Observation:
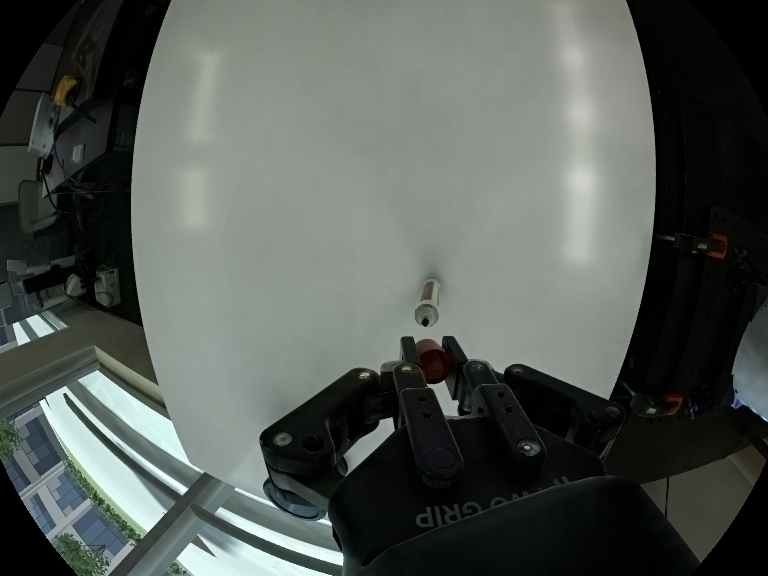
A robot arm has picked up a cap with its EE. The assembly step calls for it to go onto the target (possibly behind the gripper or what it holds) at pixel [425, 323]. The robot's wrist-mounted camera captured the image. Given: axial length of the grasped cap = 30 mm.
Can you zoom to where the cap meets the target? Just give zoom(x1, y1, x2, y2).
zoom(370, 300, 470, 400)
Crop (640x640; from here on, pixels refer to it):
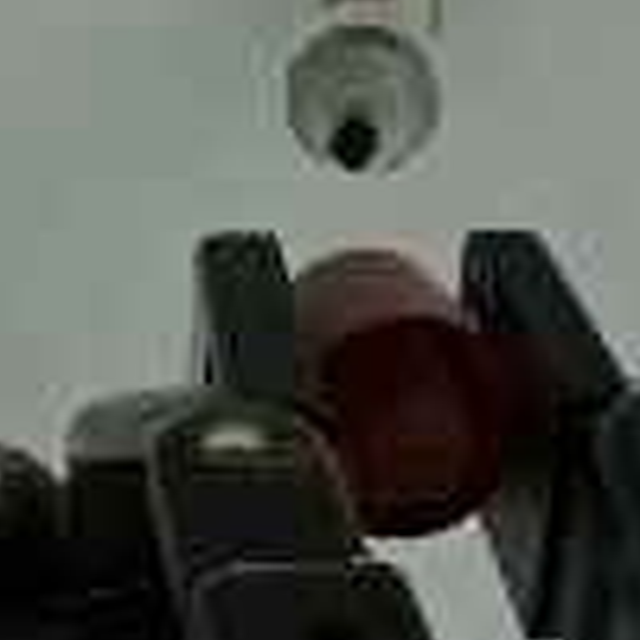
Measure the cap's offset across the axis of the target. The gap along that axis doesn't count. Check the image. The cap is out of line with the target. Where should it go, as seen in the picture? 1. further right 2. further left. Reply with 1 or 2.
2
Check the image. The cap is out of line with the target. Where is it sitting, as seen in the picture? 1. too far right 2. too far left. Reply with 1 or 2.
1
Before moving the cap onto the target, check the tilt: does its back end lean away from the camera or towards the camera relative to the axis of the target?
towards
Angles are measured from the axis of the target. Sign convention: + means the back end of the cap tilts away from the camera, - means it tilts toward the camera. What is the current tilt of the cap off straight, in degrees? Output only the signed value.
-11
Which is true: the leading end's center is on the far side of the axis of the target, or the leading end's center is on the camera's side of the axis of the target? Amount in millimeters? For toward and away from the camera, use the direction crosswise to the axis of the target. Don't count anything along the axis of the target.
far side, 10.4 mm
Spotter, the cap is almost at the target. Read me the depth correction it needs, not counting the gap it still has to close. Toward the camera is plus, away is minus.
+10.4 mm
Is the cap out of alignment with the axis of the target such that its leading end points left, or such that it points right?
left
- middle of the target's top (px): (352, 153)
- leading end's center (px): (359, 340)
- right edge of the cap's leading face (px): (453, 349)
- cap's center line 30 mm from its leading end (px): (416, 448)
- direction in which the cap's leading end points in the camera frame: [-0.01, -0.07, 1.00]
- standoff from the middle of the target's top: 21.6 mm
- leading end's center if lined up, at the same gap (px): (336, 233)
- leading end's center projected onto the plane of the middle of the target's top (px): (372, 250)
